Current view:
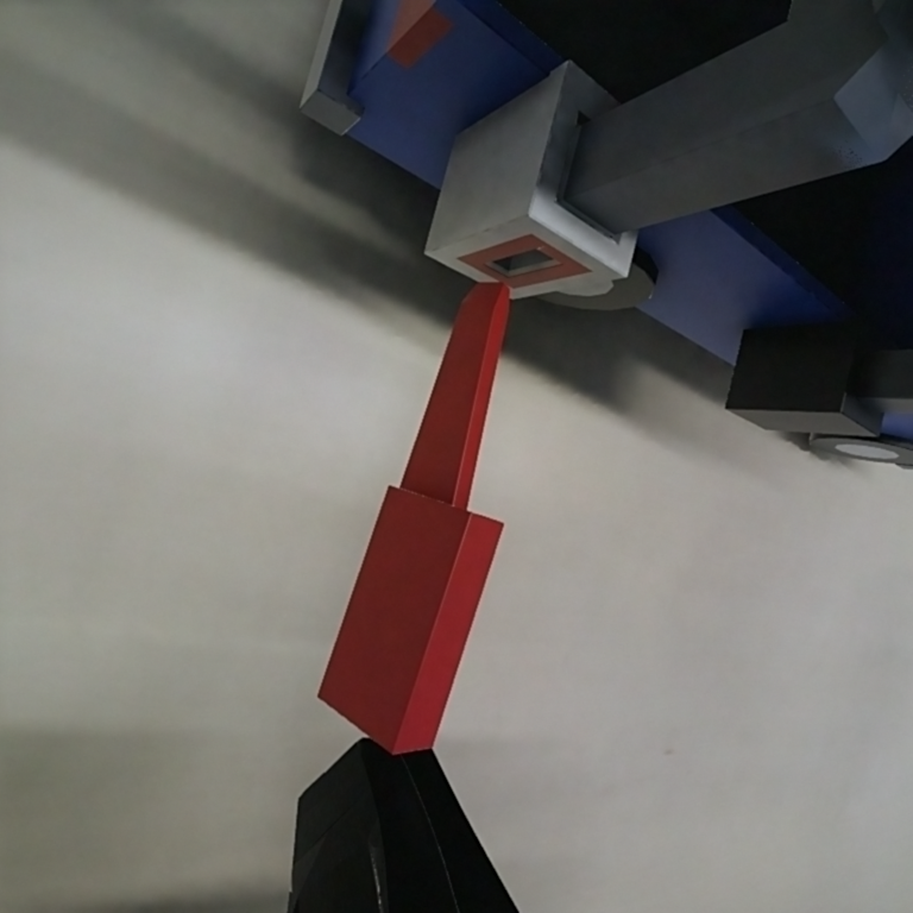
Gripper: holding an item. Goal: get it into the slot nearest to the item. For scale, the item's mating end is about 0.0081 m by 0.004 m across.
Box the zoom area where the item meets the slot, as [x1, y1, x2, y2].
[390, 160, 690, 460]
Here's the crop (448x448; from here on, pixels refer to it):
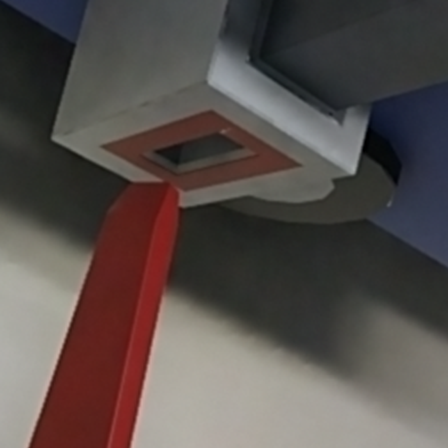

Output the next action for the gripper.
Swing the item's tail end 3 degrees to the right, pivoting on its leading end. Twist it 16 degrees anticlockwise, as seen from its tail end. Shift the item 4 mm to the right and 3 mm away from the viewer. Then guide it straight in.

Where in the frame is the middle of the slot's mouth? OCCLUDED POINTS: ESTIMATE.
(197, 154)

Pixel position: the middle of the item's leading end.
(154, 185)

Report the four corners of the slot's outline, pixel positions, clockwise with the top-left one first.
(146, 154), (220, 134), (252, 154), (177, 171)

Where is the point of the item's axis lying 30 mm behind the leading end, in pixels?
(69, 440)

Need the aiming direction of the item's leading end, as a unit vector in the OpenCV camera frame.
[0.31, -0.95, 0.08]

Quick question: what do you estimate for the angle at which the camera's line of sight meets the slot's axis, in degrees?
69 degrees

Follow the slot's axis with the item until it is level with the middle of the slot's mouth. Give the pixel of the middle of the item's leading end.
(168, 136)

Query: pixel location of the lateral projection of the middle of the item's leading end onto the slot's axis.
(183, 202)
